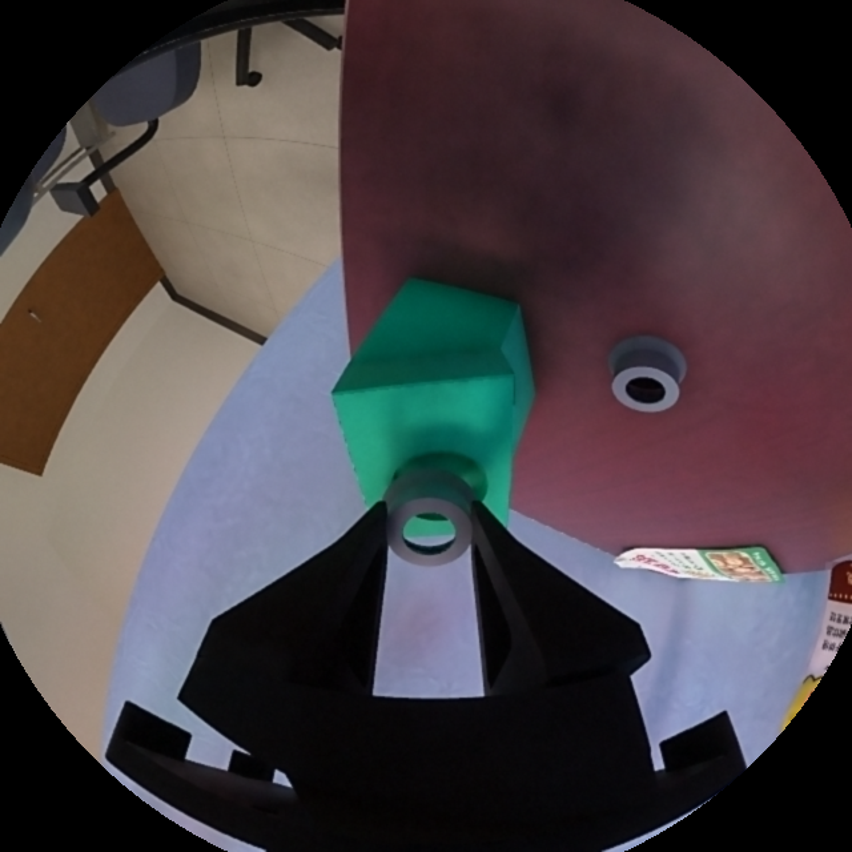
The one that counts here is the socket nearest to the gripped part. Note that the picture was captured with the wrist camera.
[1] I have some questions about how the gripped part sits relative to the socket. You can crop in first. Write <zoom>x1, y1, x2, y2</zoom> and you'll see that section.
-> <zoom>320, 380, 520, 580</zoom>
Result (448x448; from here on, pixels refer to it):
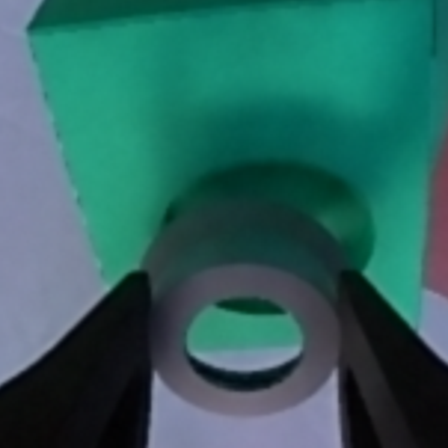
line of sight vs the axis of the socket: 44.1 deg
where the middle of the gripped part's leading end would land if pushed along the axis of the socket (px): (245, 263)
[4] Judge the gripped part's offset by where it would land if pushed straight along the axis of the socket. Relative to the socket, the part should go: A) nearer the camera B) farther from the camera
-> A
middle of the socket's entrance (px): (267, 245)
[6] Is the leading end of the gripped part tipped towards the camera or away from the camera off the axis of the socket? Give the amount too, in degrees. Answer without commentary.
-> away, 15.0 deg
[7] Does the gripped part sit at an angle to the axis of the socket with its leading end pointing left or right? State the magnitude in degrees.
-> left, 0.2 deg
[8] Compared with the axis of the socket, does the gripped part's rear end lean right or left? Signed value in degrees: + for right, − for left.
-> 0.2
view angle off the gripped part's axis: 33.0 deg
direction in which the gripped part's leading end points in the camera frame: [0.02, -0.31, 0.95]
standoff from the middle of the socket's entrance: 8 mm
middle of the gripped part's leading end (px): (244, 294)
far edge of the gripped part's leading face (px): (246, 378)
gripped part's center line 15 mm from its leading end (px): (244, 346)
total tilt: 15.0 deg
